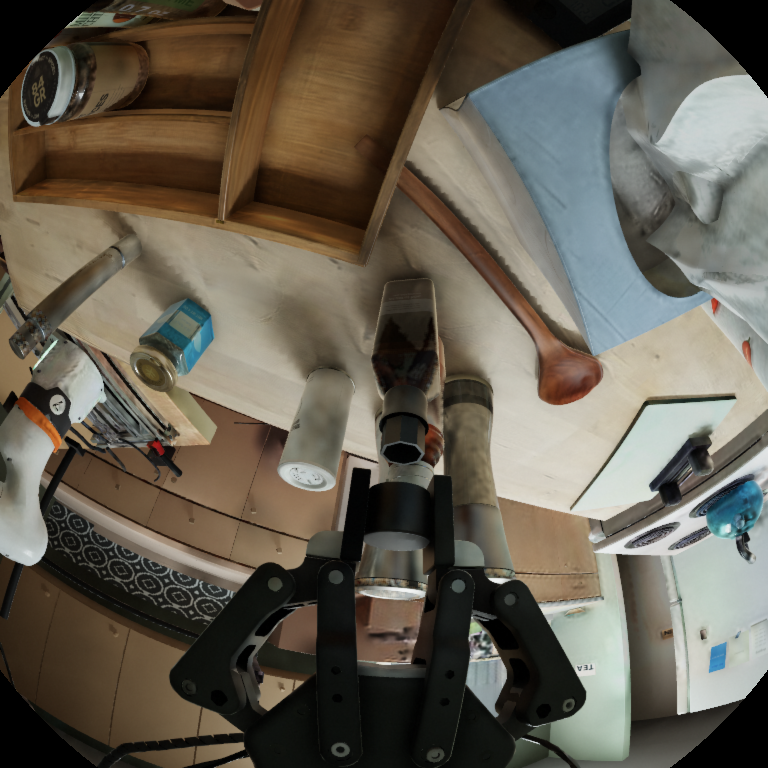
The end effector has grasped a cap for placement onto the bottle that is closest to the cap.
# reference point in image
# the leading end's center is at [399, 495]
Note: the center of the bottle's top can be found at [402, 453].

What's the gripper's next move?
Shift the cap 12 mm farther from the camera. Then push it straight on.

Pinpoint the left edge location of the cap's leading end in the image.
[367, 493]

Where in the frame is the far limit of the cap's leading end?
[398, 507]

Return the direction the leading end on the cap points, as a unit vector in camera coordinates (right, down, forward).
[0.09, -0.72, 0.69]

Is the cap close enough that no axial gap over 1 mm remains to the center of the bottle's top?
No

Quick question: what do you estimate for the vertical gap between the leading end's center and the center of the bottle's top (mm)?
28 mm

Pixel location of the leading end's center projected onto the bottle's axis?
[398, 507]

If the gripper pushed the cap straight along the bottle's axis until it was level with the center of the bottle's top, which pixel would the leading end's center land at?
[403, 439]
